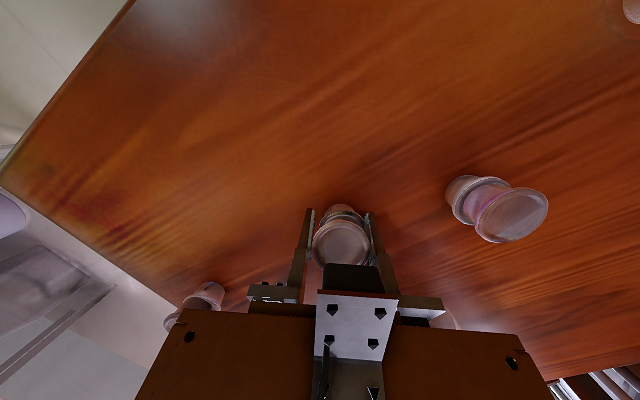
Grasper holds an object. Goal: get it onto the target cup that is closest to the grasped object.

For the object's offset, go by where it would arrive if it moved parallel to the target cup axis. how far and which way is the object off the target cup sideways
3.5 mm left
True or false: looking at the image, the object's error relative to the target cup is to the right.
False
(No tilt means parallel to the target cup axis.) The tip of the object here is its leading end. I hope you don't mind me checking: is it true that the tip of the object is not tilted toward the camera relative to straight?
Yes
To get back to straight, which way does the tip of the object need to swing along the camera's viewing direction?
Toward the camera
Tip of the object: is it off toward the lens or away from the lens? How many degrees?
Away from the lens, 15°
